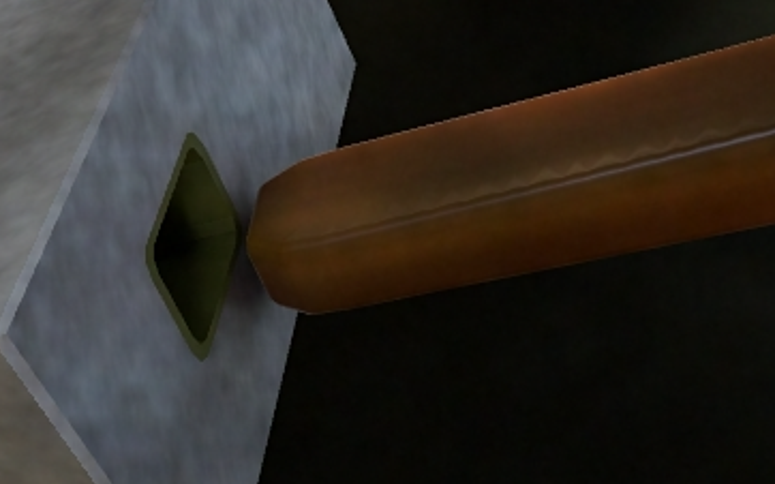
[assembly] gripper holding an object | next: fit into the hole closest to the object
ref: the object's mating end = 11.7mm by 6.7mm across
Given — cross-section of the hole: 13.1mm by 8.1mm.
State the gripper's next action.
Shift the object 1.2 mm toward the top of the picture and 8.4 mm nearer to the camera. Then guide it straight in.
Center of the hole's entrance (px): (197, 242)
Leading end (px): (263, 245)
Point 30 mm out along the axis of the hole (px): (639, 138)
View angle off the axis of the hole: 65°
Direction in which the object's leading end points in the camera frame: [-0.93, 0.20, 0.31]
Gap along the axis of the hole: 1.1 mm
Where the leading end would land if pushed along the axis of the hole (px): (249, 248)
